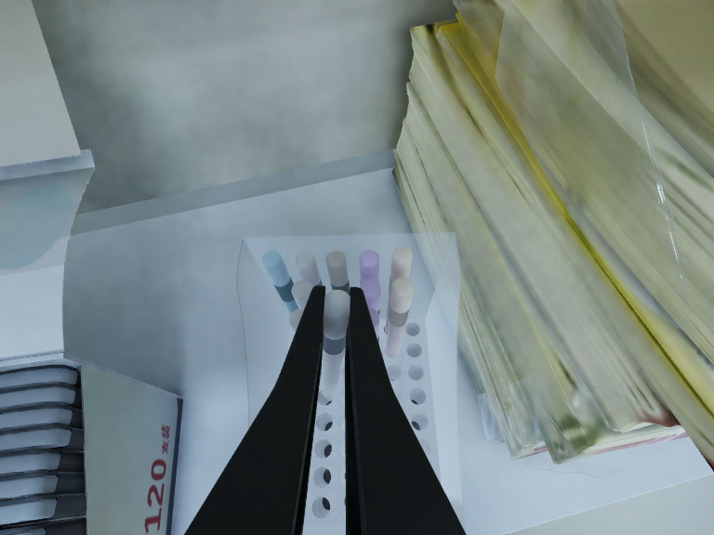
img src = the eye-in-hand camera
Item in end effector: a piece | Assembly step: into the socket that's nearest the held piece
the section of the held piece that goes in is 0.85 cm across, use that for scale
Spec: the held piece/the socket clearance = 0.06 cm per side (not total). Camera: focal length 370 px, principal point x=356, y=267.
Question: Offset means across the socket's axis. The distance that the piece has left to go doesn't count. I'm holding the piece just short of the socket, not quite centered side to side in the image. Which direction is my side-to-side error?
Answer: Rightward.
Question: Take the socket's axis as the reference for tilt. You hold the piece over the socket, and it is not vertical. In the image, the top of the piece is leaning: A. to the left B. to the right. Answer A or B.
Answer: B
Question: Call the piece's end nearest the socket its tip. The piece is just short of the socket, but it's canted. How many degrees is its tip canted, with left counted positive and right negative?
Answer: +7°
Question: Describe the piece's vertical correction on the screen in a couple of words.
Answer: Move it down
